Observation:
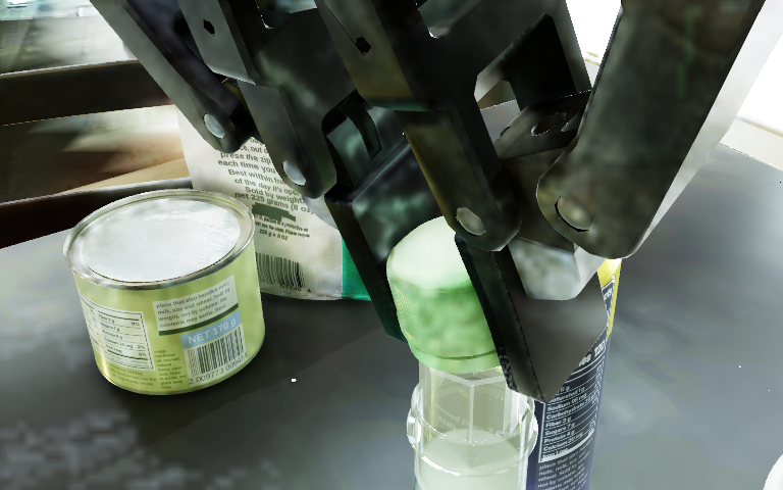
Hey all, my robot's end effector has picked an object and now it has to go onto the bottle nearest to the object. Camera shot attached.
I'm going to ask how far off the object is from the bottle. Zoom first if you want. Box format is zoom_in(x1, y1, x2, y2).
zoom_in(390, 250, 590, 450)
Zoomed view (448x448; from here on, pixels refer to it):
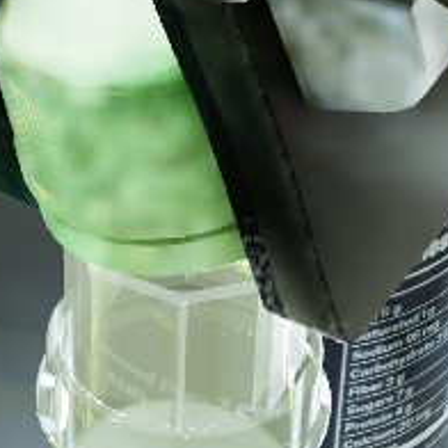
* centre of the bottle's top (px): (187, 223)
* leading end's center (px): (187, 171)
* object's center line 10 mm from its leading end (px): (163, 75)
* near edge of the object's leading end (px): (185, 276)
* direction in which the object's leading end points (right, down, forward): [0.24, 0.81, 0.53]
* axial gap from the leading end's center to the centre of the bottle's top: 5.2 mm
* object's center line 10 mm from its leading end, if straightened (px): (191, 71)
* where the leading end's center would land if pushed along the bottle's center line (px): (186, 221)

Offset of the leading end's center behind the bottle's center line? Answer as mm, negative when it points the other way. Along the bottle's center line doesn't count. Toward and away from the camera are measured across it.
0.2

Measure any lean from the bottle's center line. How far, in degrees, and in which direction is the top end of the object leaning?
12° to the left

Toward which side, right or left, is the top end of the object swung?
left

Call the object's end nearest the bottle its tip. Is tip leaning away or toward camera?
away

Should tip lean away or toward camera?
toward
